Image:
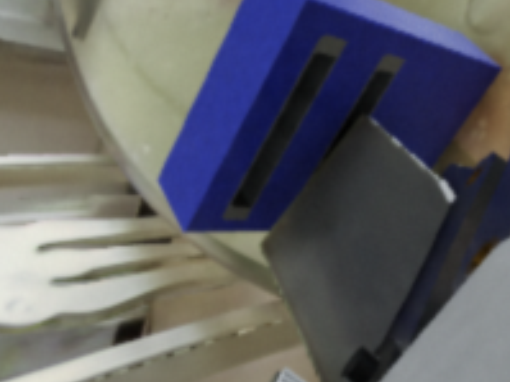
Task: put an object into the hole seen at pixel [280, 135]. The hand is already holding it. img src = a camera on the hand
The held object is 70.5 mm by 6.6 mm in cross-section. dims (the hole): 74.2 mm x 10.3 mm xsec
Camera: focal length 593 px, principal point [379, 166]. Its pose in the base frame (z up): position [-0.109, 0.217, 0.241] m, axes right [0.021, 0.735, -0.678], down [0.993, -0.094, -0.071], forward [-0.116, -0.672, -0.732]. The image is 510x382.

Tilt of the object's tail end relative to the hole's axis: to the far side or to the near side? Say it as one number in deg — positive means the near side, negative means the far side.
+21

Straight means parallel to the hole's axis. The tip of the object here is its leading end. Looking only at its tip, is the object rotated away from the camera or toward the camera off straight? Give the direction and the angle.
Away from the camera, 21°

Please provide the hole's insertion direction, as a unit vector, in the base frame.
[-0.71, -0.70, 0.00]

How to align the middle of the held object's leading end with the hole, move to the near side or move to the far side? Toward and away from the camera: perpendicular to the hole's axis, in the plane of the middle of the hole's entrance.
Near side

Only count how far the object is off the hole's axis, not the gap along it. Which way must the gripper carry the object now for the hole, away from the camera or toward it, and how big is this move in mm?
Toward the camera, 26.4 mm.

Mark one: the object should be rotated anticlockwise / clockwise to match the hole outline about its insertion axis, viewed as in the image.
anticlockwise

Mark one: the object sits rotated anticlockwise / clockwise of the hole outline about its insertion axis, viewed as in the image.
clockwise

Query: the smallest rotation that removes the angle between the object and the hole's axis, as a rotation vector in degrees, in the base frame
[-12, 12, -12]

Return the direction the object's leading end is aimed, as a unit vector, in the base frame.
[-0.51, -0.80, -0.30]
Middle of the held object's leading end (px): [314, 182]
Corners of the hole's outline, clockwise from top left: [315, 51], [336, 57], [250, 207], [229, 206]
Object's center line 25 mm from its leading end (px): [335, 211]
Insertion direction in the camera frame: [-0.53, -0.64, 0.56]
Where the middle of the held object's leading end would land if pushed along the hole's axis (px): [305, 169]
